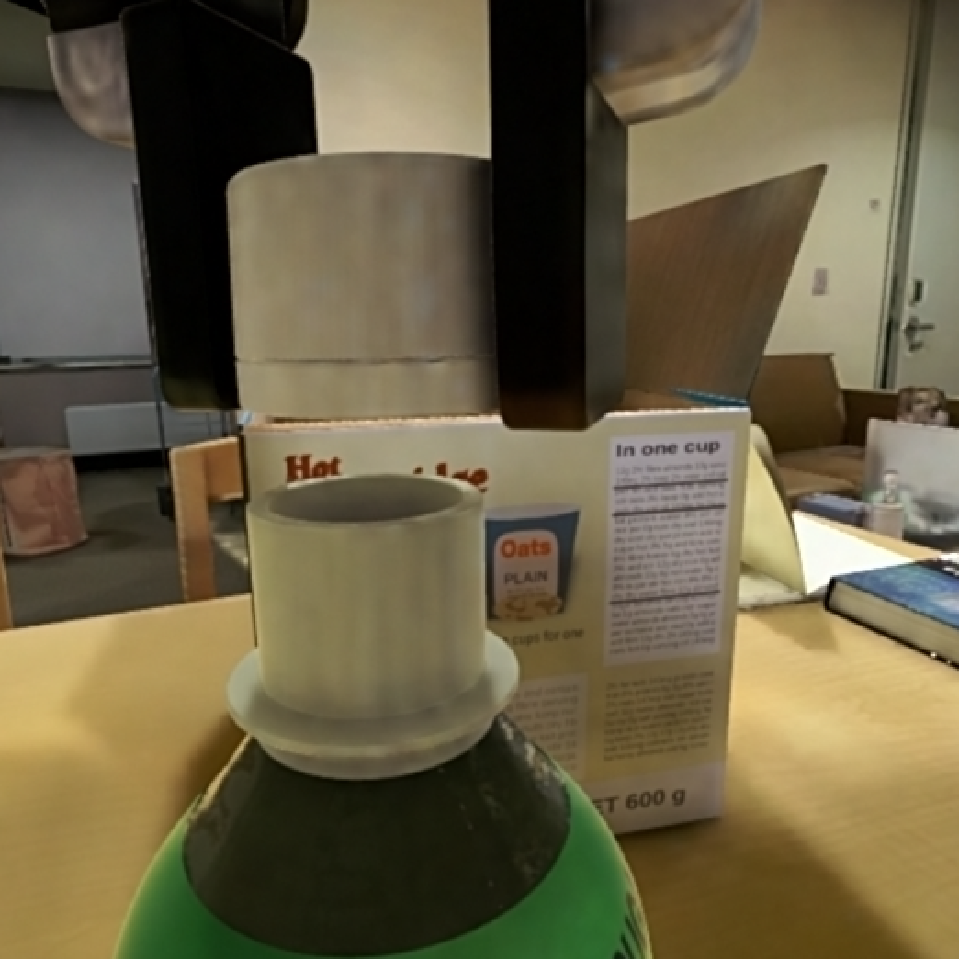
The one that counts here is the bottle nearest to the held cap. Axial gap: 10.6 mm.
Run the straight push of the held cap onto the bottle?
Not yet. Shift the held cap 3.6 mm left and 2.8 mm farther from the camera. Then guide it straight on.
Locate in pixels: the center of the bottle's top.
(366, 495)
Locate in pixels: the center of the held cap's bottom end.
(397, 399)
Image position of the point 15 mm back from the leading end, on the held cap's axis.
(390, 245)
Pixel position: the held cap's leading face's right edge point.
(545, 393)
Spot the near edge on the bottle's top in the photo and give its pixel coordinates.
(365, 527)
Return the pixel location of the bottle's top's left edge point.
(246, 501)
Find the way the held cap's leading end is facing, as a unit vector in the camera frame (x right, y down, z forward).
[0.02, 0.98, 0.22]
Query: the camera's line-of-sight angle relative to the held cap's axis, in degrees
84
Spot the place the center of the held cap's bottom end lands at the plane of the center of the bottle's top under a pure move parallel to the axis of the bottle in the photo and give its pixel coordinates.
(401, 500)
